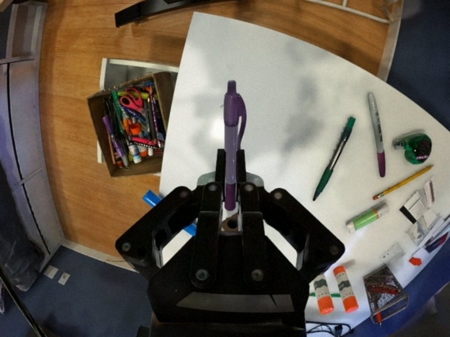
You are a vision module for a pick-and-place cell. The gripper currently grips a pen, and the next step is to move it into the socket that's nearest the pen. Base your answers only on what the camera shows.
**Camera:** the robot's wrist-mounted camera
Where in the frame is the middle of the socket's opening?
(232, 223)
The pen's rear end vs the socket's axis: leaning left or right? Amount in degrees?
Right, 8.2°
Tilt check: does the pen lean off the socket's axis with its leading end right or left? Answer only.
Left
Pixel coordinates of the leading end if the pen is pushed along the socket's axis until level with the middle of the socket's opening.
(232, 225)
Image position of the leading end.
(229, 215)
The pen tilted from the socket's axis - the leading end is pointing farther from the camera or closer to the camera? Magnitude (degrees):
Closer, 8.0°
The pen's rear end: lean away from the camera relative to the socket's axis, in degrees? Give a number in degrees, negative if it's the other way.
8.0
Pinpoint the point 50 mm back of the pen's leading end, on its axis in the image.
(230, 182)
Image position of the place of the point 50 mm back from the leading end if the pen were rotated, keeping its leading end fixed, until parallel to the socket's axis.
(223, 190)
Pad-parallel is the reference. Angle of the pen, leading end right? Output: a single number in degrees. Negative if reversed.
0.1
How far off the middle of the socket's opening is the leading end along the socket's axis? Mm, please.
Can't tell exactly at this size: probably 21 to 48 mm. A closer look would help.
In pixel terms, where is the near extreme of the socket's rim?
(233, 228)
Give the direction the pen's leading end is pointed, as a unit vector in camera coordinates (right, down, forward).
[0.01, 0.75, 0.67]
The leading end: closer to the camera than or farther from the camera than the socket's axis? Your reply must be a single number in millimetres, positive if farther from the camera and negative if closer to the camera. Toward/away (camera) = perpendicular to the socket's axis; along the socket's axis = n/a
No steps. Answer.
-2.5
